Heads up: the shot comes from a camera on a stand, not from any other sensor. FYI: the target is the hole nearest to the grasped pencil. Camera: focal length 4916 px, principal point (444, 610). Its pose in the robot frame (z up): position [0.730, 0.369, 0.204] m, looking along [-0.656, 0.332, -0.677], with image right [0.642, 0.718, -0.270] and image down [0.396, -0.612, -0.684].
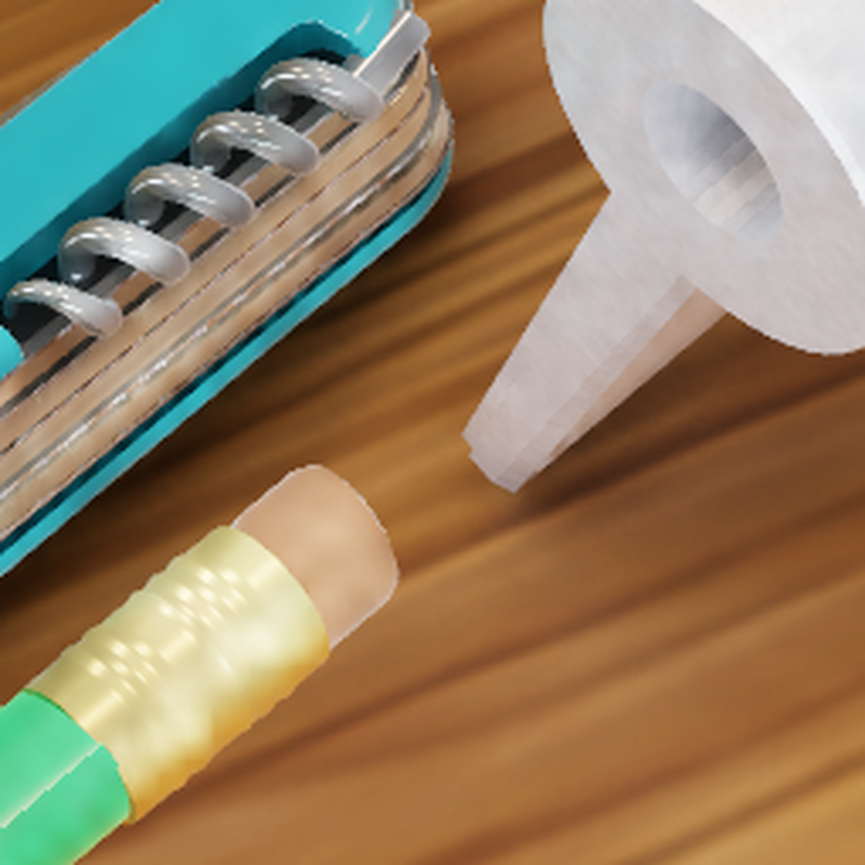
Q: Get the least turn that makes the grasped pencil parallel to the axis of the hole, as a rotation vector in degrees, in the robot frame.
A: [-1, 0, 1]
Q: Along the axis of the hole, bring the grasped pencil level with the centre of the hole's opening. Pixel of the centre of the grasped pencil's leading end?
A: (725, 213)
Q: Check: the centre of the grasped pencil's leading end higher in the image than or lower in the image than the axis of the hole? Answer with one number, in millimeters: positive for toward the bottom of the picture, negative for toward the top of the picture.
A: +2.5
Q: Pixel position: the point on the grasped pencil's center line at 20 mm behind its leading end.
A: (66, 767)
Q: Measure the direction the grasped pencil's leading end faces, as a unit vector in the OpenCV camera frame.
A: [0.72, -0.62, 0.32]
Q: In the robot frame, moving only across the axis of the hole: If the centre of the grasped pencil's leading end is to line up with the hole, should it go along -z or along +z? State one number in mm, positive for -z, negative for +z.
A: -3.7
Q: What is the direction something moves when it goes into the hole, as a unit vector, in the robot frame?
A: [0.00, 1.00, 0.00]
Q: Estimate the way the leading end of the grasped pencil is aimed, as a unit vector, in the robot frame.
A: [0.01, 1.00, 0.01]
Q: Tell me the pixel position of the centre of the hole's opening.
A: (711, 161)
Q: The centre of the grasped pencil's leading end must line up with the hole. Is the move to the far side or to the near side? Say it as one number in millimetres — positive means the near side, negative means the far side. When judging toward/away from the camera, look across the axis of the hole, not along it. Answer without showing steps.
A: +2.7
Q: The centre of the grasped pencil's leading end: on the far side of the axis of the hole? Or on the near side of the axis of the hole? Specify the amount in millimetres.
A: far side, 2.7 mm
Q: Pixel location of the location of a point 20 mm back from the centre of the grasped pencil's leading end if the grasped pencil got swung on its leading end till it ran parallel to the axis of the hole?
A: (67, 764)
